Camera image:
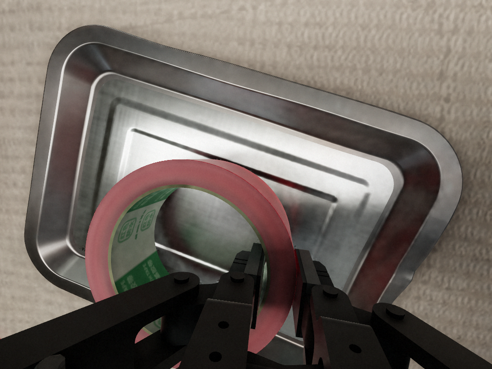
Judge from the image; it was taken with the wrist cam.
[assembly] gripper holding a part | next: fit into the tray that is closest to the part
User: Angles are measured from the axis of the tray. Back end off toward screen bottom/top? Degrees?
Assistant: Toward screen top, 4°

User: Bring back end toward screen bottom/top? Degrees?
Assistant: Toward screen bottom, 4°

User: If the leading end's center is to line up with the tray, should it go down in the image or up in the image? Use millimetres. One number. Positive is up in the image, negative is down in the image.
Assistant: 11.4

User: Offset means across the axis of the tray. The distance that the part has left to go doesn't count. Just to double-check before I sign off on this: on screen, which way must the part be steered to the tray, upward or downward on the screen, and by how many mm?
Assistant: Upward, 11.4 mm

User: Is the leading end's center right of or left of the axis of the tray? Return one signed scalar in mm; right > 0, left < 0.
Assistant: 3.4

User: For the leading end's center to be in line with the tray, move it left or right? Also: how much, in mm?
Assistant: Left, 3.4 mm

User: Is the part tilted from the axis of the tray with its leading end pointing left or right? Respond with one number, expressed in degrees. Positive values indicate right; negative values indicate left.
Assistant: -2

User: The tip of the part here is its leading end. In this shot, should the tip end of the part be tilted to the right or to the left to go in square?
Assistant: It should be tilted to the right.

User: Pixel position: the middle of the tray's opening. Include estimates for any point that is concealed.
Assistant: [206, 219]

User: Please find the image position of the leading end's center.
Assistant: [209, 239]

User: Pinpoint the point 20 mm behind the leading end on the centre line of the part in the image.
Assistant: [200, 250]

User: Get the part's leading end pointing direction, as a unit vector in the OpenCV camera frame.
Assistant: [0.12, -0.10, 0.99]

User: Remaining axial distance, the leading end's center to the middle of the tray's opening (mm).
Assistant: 4.5 mm

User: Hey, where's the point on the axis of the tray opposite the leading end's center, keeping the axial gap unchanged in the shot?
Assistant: [204, 221]

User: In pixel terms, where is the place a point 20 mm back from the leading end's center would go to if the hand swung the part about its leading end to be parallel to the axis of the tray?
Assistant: [199, 252]

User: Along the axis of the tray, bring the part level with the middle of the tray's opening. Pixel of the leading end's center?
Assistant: [211, 236]

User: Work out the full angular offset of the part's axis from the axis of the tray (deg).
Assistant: 5 degrees
